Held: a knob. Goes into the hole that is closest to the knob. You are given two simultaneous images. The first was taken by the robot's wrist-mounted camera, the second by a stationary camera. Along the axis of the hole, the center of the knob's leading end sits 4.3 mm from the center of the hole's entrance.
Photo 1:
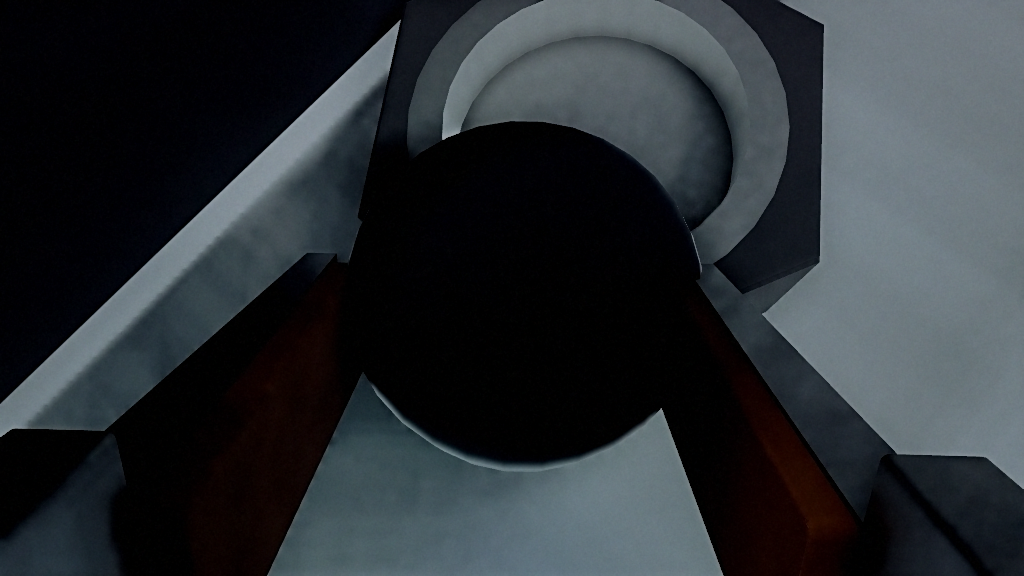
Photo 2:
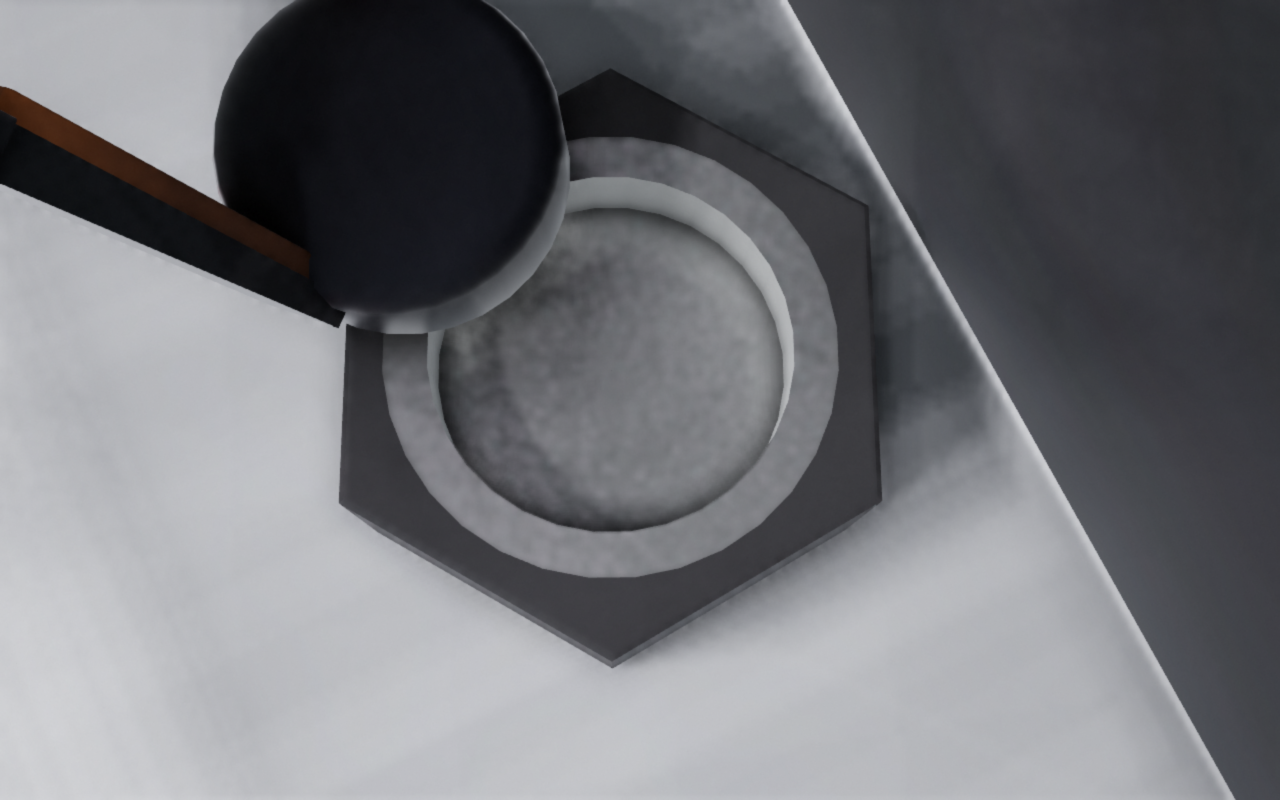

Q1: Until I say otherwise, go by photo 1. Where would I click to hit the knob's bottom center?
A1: (522, 315)
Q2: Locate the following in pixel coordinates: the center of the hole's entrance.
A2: (592, 118)
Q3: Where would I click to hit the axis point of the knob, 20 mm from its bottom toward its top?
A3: (525, 271)
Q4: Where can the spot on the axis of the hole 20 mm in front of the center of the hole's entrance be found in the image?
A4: (594, 40)
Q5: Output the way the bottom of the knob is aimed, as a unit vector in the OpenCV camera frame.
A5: [0.00, 0.29, 0.96]
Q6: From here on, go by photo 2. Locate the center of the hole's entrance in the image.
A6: (611, 349)
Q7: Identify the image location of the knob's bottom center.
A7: (409, 177)
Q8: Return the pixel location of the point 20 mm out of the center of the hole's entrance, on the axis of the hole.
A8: (610, 306)
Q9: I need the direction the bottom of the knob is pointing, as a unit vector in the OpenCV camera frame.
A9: [0.01, 0.12, 0.99]
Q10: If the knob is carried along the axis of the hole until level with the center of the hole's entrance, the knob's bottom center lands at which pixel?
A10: (414, 189)
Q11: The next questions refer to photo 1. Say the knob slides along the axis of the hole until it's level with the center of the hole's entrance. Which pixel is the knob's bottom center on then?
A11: (524, 322)
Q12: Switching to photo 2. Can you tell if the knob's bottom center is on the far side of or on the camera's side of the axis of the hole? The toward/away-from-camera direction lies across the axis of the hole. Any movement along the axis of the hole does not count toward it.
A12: Far side
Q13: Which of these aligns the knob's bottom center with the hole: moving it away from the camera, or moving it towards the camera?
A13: Towards
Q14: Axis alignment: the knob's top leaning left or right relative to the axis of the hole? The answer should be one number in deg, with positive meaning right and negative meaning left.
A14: -3
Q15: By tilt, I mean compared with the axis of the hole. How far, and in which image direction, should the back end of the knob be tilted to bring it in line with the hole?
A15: 3° to the right
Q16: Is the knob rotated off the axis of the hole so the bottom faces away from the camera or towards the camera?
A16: Away
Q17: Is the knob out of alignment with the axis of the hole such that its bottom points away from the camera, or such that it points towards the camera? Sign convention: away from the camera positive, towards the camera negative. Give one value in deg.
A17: +5
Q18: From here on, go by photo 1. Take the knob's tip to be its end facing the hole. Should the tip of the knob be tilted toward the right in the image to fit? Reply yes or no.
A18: yes
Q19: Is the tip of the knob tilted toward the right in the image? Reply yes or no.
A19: no
